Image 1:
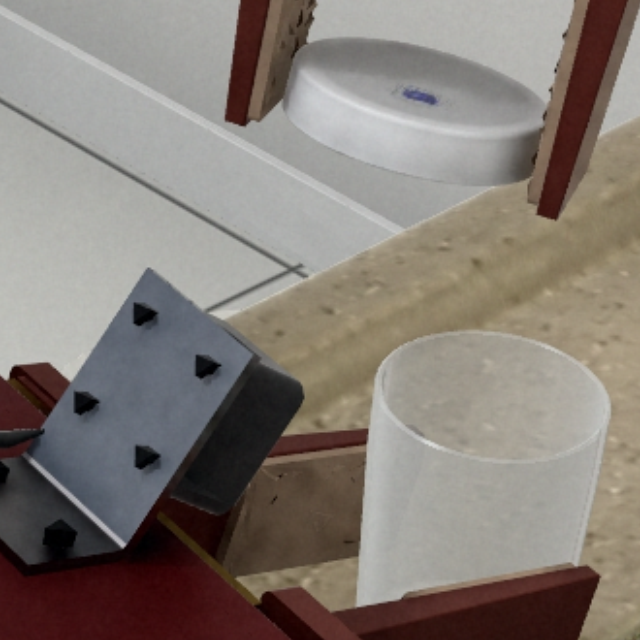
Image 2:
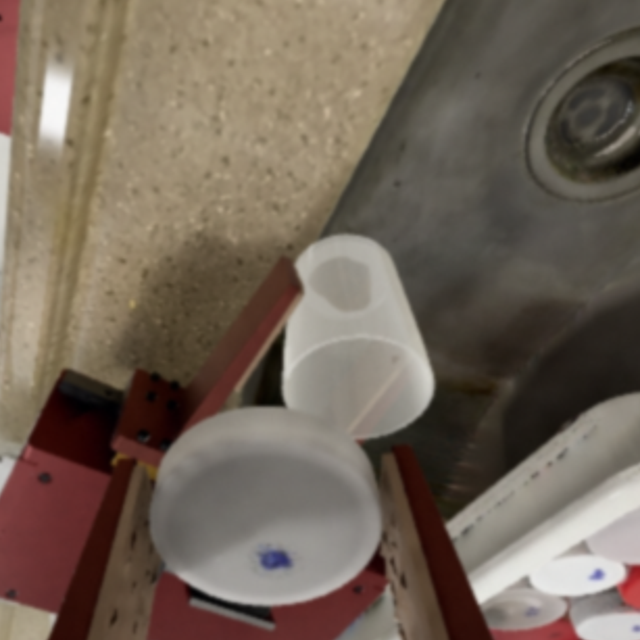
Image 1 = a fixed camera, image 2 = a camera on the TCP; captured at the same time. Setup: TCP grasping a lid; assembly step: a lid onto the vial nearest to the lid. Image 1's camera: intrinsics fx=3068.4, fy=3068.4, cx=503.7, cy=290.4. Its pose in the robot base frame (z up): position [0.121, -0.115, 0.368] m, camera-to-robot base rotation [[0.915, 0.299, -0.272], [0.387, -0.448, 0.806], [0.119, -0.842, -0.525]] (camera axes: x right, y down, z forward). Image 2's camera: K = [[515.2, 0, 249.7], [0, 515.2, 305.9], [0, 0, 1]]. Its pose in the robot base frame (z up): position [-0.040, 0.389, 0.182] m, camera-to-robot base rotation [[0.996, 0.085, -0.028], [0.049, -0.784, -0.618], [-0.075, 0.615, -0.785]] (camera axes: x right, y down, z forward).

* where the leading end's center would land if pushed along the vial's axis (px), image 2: (272, 362)
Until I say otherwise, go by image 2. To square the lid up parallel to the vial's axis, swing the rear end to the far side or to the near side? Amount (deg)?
12 degrees to the far side
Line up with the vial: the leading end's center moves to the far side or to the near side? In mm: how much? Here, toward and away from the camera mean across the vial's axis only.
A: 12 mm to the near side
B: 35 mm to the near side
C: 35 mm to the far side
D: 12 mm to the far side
D
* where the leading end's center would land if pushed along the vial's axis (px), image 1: (388, 326)
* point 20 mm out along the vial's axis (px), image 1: (508, 290)
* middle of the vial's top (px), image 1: (493, 392)
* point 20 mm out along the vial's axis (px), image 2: (364, 456)
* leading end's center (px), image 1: (411, 134)
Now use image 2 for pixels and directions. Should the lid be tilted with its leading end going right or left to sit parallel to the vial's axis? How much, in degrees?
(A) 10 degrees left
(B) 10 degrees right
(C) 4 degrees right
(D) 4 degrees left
C
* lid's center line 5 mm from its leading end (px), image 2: (265, 514)
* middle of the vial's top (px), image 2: (357, 392)
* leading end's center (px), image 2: (265, 494)
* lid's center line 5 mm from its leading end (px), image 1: (418, 106)
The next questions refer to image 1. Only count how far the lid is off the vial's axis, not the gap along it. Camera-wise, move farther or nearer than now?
Nearer
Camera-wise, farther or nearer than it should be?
Farther
